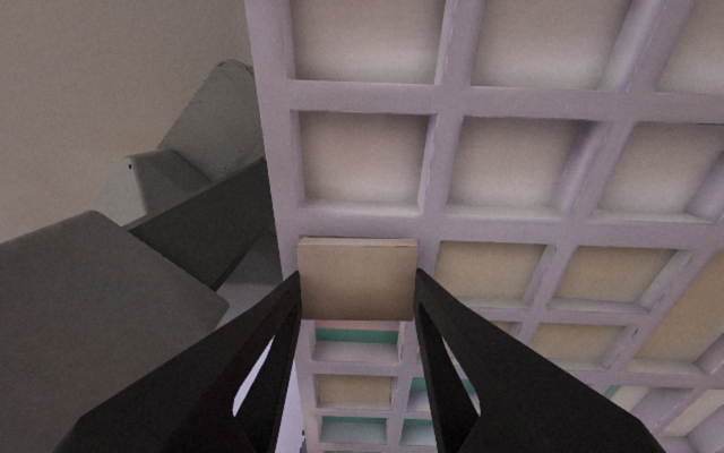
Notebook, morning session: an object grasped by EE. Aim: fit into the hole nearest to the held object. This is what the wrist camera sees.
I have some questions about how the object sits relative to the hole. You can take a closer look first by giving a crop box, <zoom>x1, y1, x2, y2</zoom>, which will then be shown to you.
<zoom>240, 160, 440, 360</zoom>
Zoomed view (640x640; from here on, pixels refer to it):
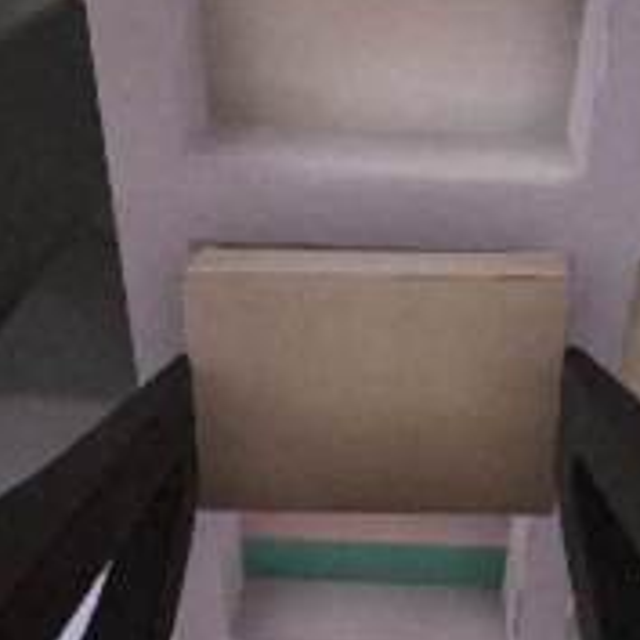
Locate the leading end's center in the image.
(377, 367)
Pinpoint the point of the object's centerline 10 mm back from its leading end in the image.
(376, 400)
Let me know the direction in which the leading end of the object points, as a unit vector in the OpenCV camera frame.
[0.01, -0.26, 0.97]
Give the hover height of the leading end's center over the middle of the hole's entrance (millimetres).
5.0
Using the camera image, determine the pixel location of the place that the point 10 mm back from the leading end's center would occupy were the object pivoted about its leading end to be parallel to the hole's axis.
(375, 411)
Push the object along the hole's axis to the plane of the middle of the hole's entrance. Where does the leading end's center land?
(379, 347)
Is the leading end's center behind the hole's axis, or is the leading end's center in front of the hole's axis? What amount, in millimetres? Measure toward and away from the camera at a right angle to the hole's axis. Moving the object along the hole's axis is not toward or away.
2.5 mm in front
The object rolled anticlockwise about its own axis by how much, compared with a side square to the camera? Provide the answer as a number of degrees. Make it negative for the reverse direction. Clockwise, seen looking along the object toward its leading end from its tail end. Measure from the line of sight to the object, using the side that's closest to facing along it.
3
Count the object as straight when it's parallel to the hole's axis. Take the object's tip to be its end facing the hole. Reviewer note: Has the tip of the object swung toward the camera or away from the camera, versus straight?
The tip has swung 11° away from the camera.
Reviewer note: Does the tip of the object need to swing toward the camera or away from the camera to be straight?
The tip needs to swing 11° toward the camera.
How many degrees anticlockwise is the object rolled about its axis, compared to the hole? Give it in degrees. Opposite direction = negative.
2
